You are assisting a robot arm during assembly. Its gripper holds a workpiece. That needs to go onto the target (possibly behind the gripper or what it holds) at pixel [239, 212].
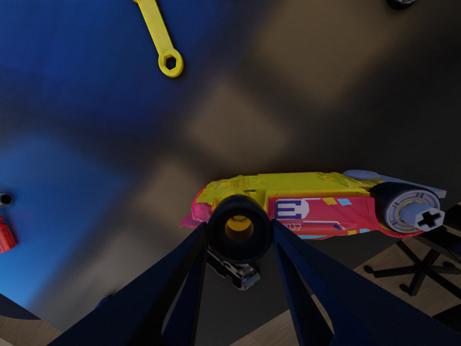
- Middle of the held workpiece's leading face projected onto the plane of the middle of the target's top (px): x=238, y=212
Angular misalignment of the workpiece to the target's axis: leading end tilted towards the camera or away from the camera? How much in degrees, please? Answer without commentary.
Away, 4°
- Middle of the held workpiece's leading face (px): x=238, y=219
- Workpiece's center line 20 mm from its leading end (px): x=239, y=232
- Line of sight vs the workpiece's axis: 27°
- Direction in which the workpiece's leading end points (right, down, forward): [0.03, -0.15, 0.99]
